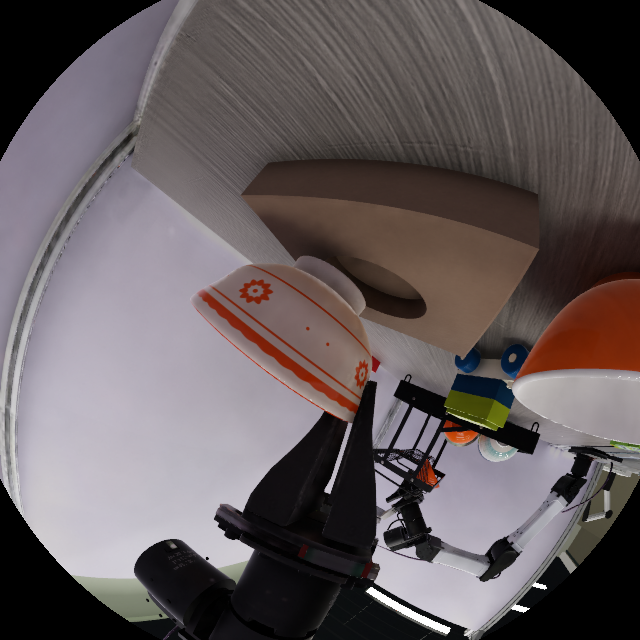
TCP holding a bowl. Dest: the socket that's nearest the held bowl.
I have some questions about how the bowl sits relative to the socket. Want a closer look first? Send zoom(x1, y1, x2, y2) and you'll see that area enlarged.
zoom(210, 180, 480, 450)
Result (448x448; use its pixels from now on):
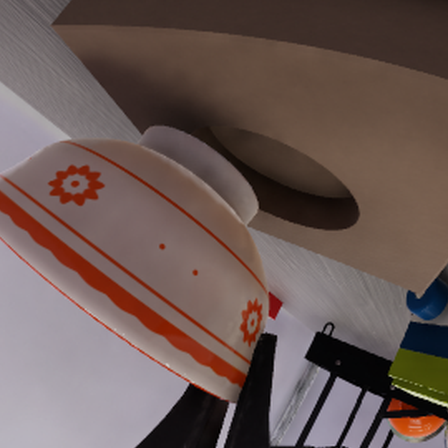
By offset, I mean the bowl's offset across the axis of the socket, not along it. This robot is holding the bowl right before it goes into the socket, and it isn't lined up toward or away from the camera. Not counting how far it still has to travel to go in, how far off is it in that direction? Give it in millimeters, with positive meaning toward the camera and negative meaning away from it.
+3.1 mm
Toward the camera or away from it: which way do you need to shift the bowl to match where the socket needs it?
Away
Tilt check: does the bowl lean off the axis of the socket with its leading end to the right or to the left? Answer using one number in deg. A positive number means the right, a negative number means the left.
8.2
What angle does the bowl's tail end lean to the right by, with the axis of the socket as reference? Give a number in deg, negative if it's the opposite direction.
-8.2
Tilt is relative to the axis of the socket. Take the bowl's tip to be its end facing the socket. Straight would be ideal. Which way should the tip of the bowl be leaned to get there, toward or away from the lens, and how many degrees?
Toward the lens, 2.2°
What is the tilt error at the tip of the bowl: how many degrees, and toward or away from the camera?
2.2° away from the camera
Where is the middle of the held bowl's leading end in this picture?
(201, 171)
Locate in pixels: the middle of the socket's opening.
(270, 184)
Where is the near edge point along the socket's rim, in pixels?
(297, 150)
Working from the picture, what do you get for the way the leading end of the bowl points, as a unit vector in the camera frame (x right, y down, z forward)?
[0.58, -0.79, 0.19]
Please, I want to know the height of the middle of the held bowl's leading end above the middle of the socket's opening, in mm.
9.4 mm
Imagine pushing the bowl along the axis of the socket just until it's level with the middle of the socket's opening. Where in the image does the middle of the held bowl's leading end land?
(212, 150)
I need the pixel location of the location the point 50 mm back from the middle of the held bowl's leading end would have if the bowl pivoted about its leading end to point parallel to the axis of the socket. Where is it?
(136, 293)
